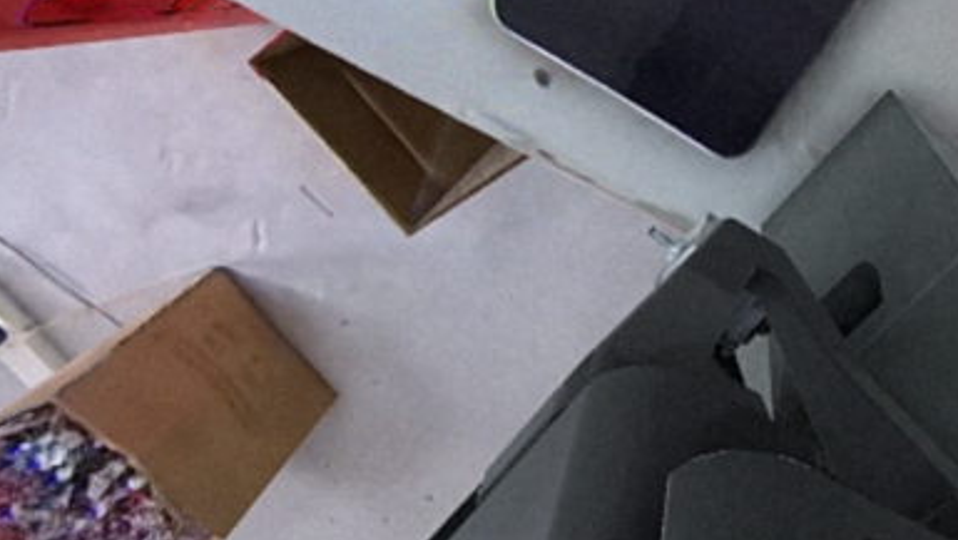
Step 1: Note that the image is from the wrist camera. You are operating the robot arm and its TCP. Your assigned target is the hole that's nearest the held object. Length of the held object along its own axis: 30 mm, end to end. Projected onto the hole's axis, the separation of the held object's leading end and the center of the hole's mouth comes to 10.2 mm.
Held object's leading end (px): x=774, y=319
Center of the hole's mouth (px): x=840, y=310
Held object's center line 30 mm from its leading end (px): x=650, y=230
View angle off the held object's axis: 73°
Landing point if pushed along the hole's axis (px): x=812, y=348
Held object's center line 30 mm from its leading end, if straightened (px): x=653, y=231
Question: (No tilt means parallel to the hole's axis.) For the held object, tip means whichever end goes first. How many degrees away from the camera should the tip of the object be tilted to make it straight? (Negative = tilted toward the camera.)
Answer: 5°
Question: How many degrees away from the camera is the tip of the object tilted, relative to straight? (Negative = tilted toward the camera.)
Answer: -5°
